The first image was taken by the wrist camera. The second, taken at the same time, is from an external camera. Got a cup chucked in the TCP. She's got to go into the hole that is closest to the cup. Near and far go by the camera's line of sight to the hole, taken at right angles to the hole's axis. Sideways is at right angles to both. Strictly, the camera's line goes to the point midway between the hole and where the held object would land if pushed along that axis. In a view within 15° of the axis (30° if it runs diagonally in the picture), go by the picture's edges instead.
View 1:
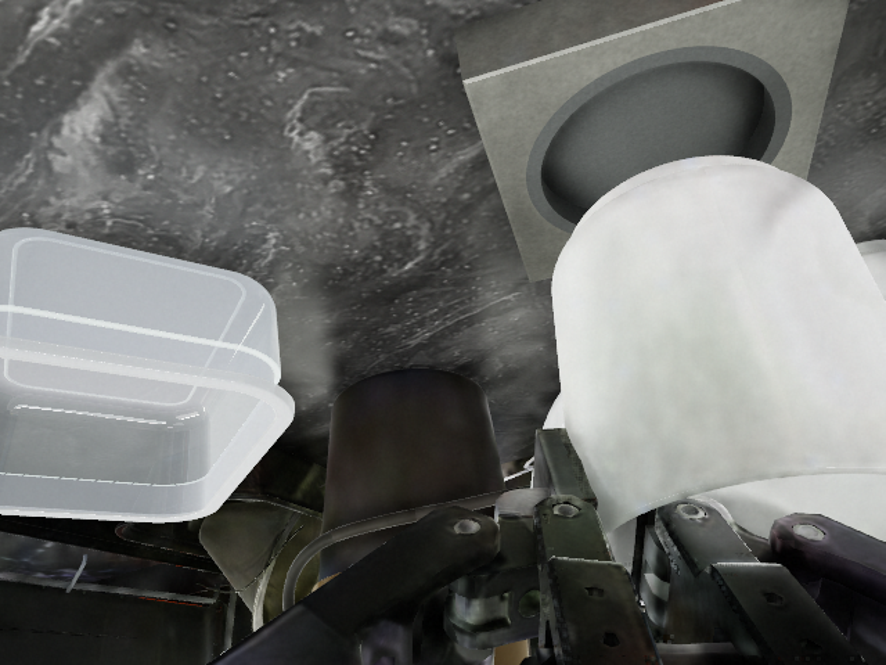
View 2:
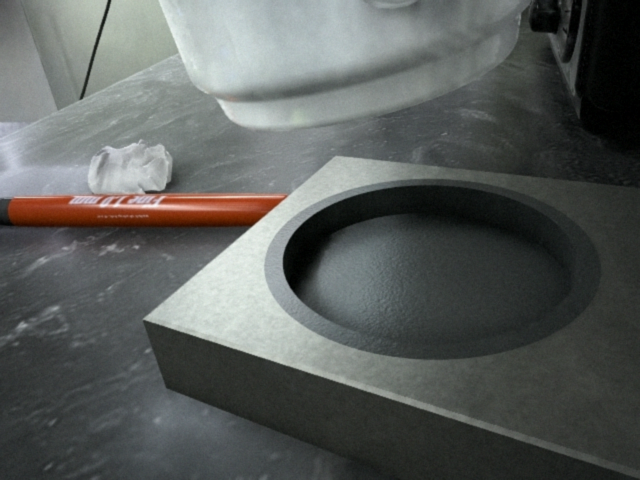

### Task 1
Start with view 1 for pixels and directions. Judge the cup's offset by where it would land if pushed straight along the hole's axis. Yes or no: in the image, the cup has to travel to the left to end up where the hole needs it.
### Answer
No
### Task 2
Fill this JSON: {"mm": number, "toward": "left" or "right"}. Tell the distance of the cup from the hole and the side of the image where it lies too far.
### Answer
{"mm": 0.7, "toward": "left"}
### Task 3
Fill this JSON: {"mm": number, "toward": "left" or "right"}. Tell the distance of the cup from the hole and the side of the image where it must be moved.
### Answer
{"mm": 0.7, "toward": "right"}
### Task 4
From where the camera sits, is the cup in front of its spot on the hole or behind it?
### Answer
in front
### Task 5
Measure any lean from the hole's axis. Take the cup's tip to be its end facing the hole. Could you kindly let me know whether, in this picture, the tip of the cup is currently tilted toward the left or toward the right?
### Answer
The tip is tilted toward the right.
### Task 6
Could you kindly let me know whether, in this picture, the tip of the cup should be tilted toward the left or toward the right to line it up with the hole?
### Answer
The tip should be tilted toward the left.
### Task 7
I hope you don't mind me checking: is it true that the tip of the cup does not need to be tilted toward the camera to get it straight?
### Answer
No
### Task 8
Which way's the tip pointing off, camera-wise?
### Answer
Away from the camera.
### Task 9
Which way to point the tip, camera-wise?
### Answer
Toward the camera.
